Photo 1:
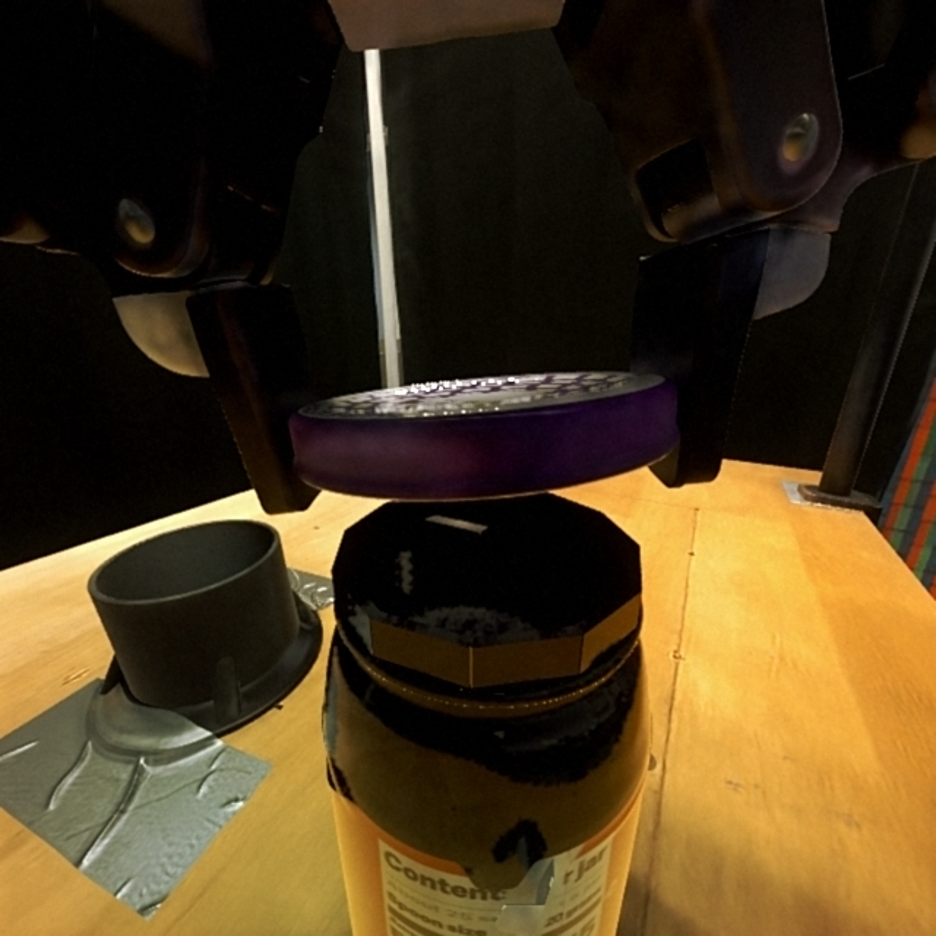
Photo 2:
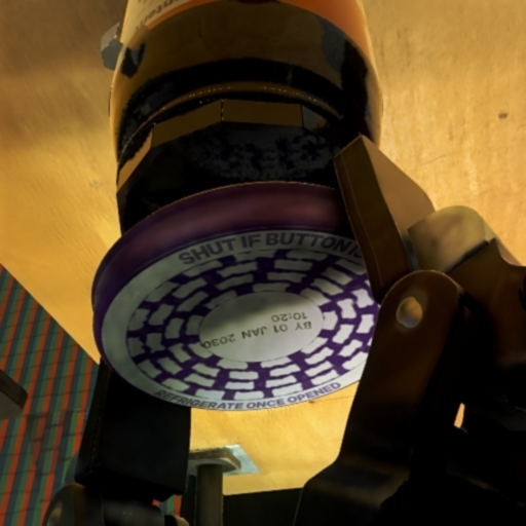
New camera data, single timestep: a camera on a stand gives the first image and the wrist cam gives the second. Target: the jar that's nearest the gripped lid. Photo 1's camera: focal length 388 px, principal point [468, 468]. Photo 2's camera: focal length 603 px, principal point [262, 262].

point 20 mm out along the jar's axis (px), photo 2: [249, 297]
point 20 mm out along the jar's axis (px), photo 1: [488, 442]
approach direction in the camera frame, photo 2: [-0.02, -0.79, 0.62]
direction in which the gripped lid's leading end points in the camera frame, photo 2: [-0.11, -0.76, 0.64]
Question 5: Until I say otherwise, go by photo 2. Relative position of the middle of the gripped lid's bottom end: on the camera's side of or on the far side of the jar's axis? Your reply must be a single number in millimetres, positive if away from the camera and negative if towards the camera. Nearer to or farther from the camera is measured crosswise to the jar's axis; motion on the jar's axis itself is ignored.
0.0
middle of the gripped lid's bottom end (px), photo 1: [481, 438]
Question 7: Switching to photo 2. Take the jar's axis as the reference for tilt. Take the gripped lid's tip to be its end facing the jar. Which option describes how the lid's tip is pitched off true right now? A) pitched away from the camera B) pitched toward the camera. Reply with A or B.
A
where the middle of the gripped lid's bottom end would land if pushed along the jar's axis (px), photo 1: [480, 534]
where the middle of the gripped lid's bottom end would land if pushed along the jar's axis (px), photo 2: [256, 225]
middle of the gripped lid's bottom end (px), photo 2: [257, 299]
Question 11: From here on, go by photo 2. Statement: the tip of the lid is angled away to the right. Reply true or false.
false
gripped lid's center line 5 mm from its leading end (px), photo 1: [479, 411]
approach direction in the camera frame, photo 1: [0.00, 0.95, 0.32]
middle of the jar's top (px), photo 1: [486, 536]
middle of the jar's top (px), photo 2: [248, 226]
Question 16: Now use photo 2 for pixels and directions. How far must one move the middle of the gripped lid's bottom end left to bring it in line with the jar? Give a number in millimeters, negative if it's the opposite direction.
1.7
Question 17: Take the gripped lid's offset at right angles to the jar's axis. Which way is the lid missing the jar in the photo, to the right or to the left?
It's missing it to the right.
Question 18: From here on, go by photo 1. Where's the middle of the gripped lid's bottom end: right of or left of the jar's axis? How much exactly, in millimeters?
1.3 mm left
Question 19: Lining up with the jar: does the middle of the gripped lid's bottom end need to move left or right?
right
